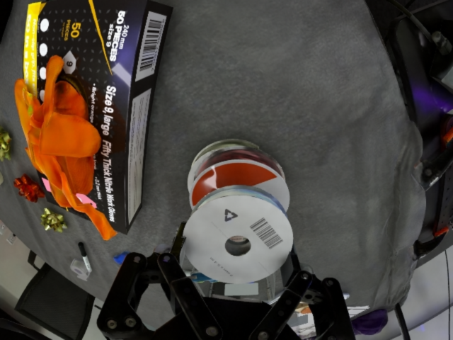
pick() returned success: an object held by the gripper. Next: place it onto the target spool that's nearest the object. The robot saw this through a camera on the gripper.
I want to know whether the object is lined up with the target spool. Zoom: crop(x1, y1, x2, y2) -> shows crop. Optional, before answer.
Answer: crop(130, 130, 330, 330)
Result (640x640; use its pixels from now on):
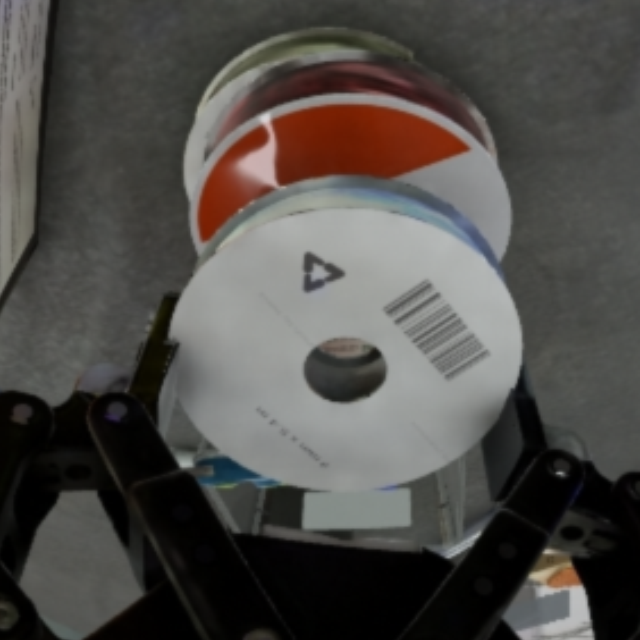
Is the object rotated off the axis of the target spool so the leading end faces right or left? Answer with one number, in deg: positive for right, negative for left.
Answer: -1.3
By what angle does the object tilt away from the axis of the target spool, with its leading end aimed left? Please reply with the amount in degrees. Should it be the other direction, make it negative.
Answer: 1.3
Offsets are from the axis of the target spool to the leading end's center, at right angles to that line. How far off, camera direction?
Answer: 6 mm too close to the camera.
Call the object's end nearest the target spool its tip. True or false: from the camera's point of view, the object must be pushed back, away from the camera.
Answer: True
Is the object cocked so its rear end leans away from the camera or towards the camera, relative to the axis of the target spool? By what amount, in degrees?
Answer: Towards, 16.3°
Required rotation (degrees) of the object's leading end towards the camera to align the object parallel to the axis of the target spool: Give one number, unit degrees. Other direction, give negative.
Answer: 16.3
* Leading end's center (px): (347, 325)
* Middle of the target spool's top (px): (350, 236)
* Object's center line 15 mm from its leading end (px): (347, 360)
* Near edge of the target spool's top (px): (352, 95)
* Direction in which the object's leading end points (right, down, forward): [0.04, -0.29, 0.96]
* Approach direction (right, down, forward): [0.06, -0.55, 0.83]
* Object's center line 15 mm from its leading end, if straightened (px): (346, 372)
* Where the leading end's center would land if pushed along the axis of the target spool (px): (349, 220)
